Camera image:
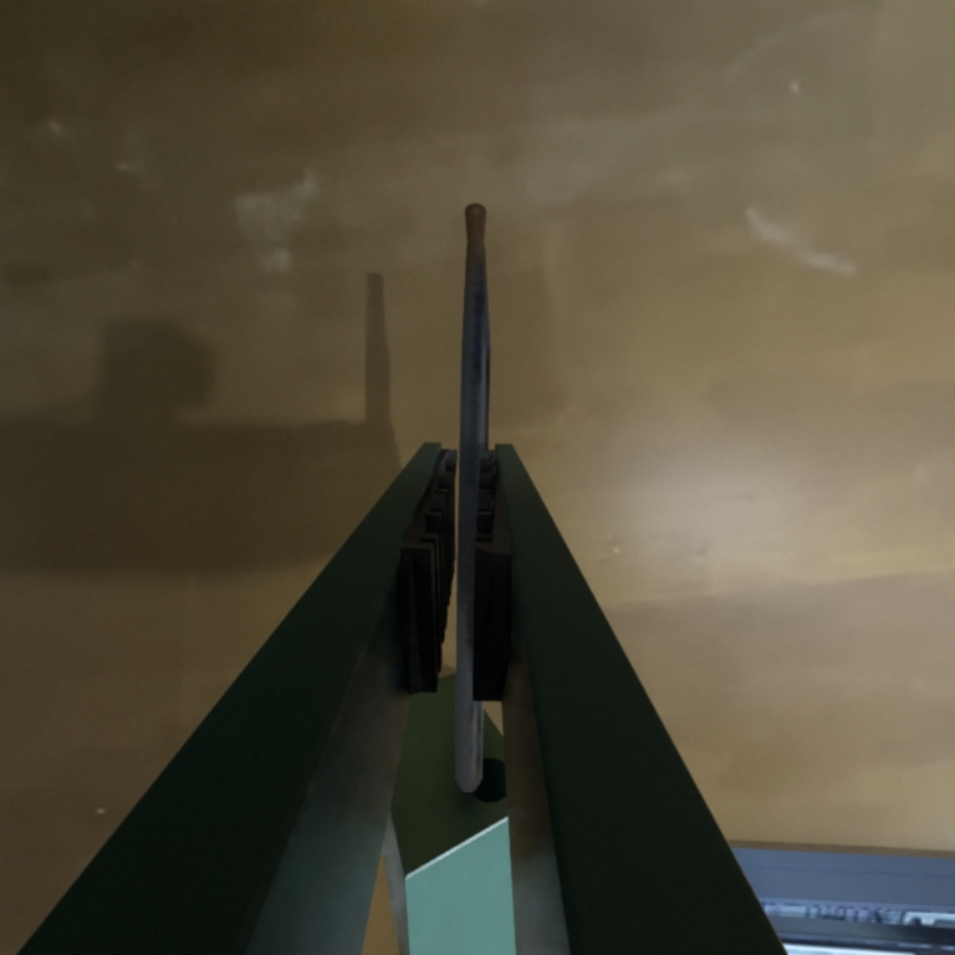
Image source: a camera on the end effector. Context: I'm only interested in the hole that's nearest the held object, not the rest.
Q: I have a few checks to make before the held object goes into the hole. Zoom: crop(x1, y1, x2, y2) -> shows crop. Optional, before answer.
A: crop(330, 630, 570, 870)
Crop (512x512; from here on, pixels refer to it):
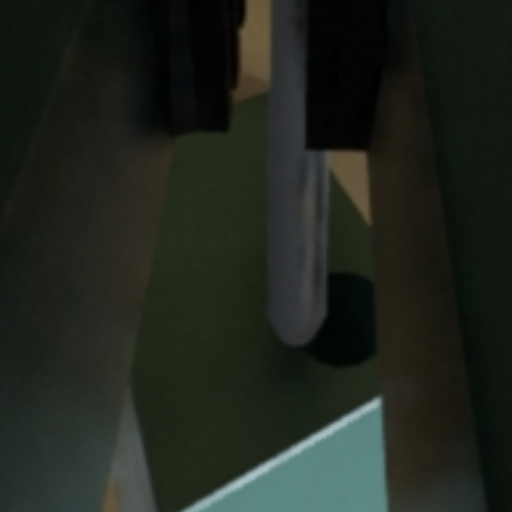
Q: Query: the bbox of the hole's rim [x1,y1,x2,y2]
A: [292, 272, 391, 367]
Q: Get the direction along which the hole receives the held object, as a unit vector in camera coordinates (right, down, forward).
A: [0.04, 1.00, 0.07]
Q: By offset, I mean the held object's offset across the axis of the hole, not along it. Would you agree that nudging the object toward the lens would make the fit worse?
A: Yes
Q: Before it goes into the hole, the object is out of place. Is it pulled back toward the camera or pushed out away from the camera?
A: Pulled back
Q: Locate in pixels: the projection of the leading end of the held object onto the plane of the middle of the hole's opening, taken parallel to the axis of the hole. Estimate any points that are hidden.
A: (296, 338)
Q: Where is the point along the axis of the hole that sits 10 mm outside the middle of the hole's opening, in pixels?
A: (338, 242)
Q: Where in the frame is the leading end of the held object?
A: (296, 325)
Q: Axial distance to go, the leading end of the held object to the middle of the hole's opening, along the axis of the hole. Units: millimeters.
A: 1.8 mm
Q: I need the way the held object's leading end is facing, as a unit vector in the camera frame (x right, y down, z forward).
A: [-0.01, 1.00, 0.07]
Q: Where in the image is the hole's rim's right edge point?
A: (392, 312)
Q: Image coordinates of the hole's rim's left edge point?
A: (291, 320)
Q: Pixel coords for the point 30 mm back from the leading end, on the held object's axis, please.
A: (299, 92)
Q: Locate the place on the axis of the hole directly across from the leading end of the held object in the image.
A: (341, 303)
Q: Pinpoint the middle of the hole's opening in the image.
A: (341, 316)
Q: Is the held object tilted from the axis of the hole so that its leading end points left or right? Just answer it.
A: Left
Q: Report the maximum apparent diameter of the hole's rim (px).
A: 101 px
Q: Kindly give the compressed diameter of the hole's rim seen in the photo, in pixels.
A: 95 px
